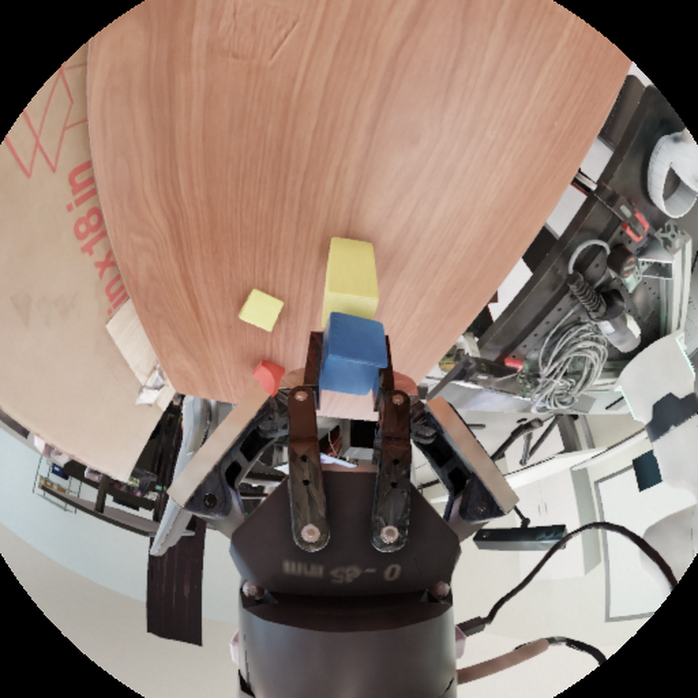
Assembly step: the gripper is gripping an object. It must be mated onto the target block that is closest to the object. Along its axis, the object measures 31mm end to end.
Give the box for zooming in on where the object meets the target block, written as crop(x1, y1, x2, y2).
crop(260, 270, 400, 410)
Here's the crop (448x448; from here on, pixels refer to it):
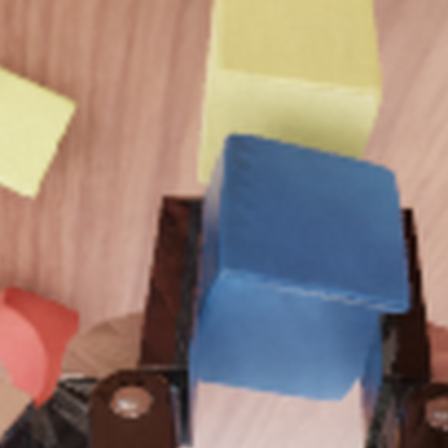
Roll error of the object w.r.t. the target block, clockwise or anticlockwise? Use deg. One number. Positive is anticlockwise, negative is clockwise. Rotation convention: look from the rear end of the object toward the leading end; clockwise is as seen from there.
-8
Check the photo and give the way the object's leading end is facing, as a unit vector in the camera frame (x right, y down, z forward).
[0.00, -0.76, 0.65]
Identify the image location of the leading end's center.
[287, 204]
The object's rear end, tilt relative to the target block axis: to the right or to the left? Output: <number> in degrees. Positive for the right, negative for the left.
0
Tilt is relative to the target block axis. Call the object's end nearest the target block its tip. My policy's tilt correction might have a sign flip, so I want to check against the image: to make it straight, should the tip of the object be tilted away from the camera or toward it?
The tip should be tilted toward the camera.
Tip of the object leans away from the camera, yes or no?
Yes
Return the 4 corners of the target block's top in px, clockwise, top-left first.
[213, 73], [386, 96], [347, 205], [195, 188]
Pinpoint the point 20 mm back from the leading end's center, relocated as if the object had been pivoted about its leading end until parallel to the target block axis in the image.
[287, 297]
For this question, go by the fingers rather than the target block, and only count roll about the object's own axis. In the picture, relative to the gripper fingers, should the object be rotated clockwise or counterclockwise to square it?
It should be rotated counterclockwise.
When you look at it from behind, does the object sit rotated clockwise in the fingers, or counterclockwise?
clockwise
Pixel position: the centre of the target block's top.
[285, 144]
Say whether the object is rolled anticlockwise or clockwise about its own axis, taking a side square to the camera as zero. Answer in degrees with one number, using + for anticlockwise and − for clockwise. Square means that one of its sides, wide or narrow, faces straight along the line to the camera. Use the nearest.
-18
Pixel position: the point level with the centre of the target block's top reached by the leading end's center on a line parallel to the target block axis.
[287, 171]
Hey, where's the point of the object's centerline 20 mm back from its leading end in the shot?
[287, 292]
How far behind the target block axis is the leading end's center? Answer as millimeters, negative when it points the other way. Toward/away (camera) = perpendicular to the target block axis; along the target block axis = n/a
+7.3
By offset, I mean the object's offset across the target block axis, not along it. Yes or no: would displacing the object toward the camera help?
Yes
